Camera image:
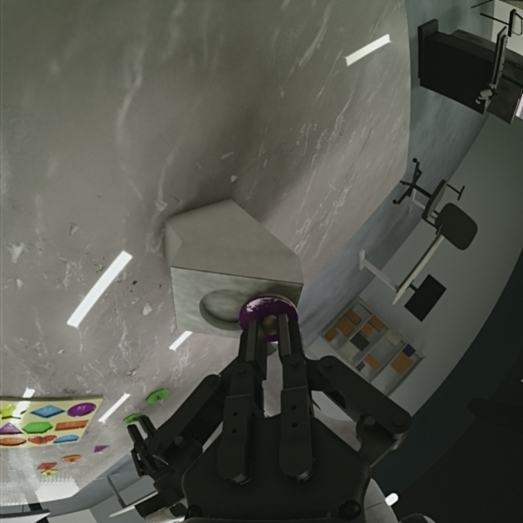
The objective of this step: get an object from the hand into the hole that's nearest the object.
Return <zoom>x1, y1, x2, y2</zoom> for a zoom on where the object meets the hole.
<zoom>140, 200, 350, 410</zoom>
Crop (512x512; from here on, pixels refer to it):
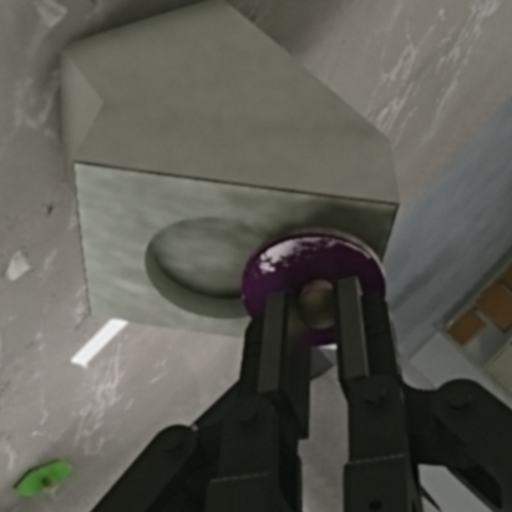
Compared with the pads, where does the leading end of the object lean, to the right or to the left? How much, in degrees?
0°
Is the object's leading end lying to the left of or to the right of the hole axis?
Right
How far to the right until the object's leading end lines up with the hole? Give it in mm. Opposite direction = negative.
-29.4
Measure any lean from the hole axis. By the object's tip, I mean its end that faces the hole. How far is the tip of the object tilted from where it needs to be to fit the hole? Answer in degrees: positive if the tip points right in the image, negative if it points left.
+2°
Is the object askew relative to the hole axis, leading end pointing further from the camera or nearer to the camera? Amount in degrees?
Further, 9°
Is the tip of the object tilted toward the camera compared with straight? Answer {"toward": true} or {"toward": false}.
{"toward": false}
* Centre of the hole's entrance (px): [215, 271]
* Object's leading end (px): [313, 286]
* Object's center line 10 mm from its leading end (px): [312, 308]
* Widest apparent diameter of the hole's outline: 144 px
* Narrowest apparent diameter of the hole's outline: 100 px
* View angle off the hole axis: 46°
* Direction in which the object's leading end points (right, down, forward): [0.05, -0.42, 0.91]
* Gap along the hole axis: 3.7 mm
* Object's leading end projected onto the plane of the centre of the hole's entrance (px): [313, 277]
